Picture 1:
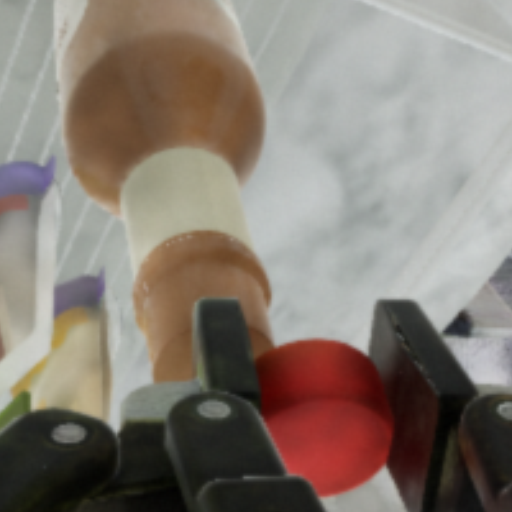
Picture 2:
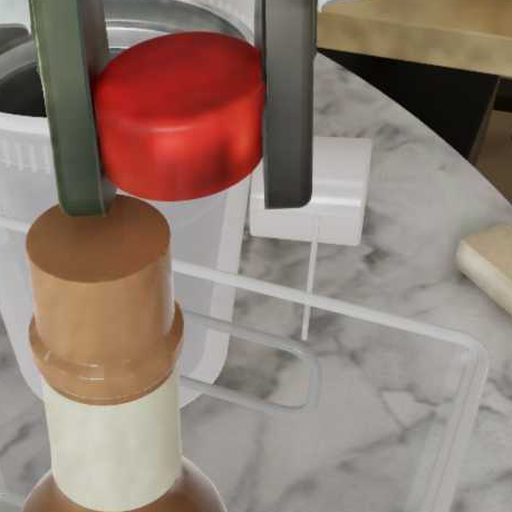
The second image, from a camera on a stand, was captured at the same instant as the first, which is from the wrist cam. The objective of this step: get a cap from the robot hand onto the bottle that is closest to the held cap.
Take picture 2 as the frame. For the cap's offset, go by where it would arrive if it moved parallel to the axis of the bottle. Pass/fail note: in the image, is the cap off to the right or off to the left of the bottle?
Off to the right

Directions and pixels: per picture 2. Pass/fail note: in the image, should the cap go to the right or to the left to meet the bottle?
To the left

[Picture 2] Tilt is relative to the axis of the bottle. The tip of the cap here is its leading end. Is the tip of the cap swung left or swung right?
It's swung right.

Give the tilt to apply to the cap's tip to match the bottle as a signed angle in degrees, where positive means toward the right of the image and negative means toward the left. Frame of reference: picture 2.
-4°

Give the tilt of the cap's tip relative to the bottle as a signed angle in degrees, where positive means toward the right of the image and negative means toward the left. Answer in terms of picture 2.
+4°

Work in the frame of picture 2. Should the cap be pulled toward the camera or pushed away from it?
pulled

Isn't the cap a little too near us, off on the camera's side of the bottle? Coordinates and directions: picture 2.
No
